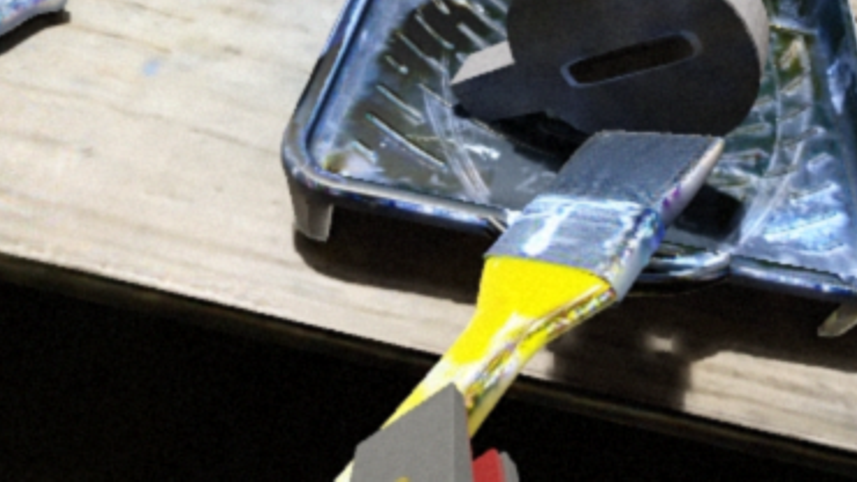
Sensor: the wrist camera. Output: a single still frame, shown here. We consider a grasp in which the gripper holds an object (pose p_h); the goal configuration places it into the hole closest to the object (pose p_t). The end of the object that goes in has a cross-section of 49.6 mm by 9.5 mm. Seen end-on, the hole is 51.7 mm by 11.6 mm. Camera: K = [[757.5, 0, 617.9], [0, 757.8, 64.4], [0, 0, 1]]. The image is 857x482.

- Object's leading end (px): (659, 137)
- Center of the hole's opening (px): (628, 60)
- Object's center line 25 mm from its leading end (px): (623, 183)
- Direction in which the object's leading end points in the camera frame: [0.49, -0.50, 0.72]
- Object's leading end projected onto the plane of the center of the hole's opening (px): (678, 84)
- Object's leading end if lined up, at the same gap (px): (605, 112)
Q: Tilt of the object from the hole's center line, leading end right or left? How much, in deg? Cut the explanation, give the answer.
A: 13 deg right
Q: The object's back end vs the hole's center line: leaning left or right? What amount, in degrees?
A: 13 deg left
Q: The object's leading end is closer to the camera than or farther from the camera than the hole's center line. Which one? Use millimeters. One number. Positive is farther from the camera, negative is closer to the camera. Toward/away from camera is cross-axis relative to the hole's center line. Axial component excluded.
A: 2
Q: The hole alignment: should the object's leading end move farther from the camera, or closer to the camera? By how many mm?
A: 2 mm closer
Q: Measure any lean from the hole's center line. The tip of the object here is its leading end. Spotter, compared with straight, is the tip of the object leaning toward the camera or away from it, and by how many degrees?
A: Away from the camera, 3°
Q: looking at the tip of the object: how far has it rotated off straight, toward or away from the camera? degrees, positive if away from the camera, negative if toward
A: +3°
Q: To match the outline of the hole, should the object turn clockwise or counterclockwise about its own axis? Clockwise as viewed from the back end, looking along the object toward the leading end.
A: Counterclockwise
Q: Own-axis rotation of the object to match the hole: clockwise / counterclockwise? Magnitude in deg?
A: 9 deg counterclockwise
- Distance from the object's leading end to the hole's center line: 20 mm
